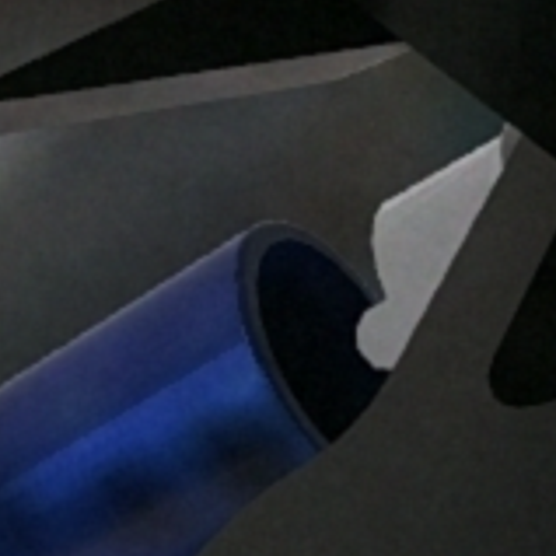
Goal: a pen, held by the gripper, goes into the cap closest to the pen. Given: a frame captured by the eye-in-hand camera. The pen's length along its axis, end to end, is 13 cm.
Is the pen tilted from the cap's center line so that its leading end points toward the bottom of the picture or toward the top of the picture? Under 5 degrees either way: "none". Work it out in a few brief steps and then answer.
Leading end at [363, 351]
10 mm back along its center line: [517, 265]
If it were straight, that would be at [516, 263]
The difference has a component of 2.5 px toward the bottom of the picture
At about 19.53 px/mm, that's 2.5 / 19.53 = 0.1 mm
Its back end leans asin(0.1 / 10) = 1° that way, so its leading end points toward the top of the picture
Answer: none
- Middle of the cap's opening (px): [339, 355]
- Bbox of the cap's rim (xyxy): [257, 238, 417, 474]
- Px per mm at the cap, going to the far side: 8.4
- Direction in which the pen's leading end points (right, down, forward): [-0.81, 0.50, 0.31]
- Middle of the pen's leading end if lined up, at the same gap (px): [355, 346]
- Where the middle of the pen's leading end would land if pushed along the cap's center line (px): [347, 360]
